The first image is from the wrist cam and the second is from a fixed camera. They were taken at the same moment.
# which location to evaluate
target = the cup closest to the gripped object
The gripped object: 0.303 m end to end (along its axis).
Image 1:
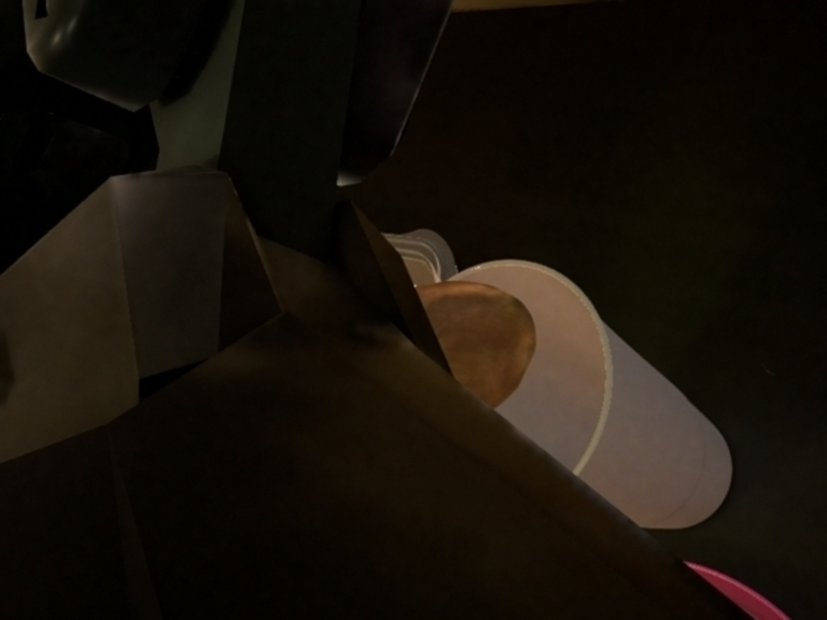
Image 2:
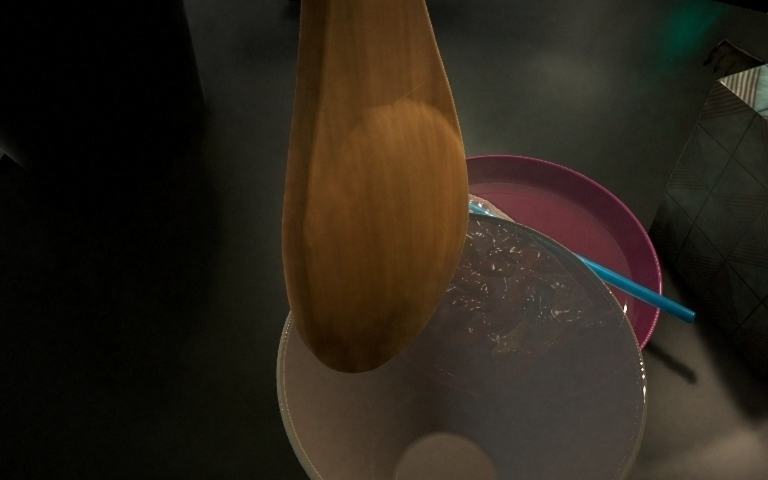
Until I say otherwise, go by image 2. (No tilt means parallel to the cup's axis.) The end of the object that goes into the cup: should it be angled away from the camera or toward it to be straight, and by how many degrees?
Away from the camera, 12°
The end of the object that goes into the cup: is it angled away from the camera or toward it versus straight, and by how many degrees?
Toward the camera, 12°
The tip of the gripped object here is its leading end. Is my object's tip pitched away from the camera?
No.
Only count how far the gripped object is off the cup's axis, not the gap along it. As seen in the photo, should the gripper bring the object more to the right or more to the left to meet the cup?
It should bring it more to the right.
